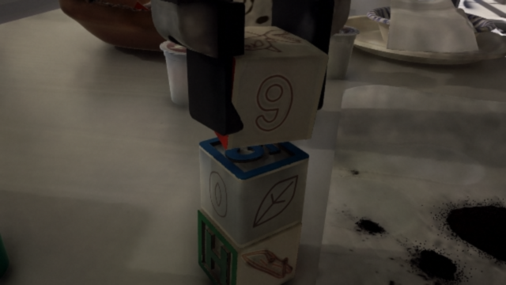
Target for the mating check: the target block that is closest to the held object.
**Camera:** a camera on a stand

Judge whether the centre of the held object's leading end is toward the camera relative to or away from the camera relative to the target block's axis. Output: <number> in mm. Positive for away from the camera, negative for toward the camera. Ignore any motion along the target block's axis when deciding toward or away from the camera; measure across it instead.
0
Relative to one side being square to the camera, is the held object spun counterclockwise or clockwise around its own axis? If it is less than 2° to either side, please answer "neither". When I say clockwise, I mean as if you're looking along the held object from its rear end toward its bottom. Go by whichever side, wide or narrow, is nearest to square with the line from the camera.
counterclockwise
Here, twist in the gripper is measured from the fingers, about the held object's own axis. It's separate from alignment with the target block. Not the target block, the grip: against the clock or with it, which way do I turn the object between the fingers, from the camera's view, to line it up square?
against
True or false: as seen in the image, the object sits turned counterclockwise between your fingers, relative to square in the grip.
False
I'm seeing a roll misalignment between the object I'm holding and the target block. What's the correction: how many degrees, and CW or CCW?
11.5° CCW
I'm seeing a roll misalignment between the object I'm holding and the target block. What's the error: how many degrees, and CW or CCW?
11.5° CW
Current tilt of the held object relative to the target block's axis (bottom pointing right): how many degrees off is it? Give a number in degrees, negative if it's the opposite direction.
-4.2
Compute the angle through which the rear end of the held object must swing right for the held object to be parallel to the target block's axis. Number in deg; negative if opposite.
-4.2
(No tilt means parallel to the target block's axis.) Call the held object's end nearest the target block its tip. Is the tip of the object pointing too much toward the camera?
No
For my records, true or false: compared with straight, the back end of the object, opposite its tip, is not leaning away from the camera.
True
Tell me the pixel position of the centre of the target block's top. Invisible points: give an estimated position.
(253, 148)
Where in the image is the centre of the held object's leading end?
(252, 123)
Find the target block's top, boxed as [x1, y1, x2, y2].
[197, 124, 311, 179]
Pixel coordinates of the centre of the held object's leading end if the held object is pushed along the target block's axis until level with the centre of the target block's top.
(251, 148)
